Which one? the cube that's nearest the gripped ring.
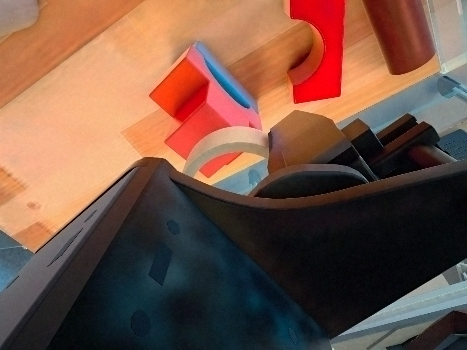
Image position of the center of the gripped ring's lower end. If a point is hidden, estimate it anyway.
[238, 177]
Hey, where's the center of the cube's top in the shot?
[207, 143]
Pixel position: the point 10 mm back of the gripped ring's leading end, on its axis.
[238, 191]
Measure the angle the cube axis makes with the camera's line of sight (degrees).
29°
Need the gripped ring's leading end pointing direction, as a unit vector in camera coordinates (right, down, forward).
[0.00, -0.46, 0.89]
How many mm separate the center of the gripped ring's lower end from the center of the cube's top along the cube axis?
32.3 mm
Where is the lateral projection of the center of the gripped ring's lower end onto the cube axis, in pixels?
[201, 184]
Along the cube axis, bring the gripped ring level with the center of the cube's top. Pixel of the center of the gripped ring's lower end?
[237, 137]
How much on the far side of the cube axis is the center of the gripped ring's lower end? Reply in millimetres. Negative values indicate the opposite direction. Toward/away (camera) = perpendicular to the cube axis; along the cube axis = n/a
-4.3
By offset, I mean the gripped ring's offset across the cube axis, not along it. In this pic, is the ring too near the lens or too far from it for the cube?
Too near
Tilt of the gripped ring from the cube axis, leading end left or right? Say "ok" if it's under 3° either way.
ok
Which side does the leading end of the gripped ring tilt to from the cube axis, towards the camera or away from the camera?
Away
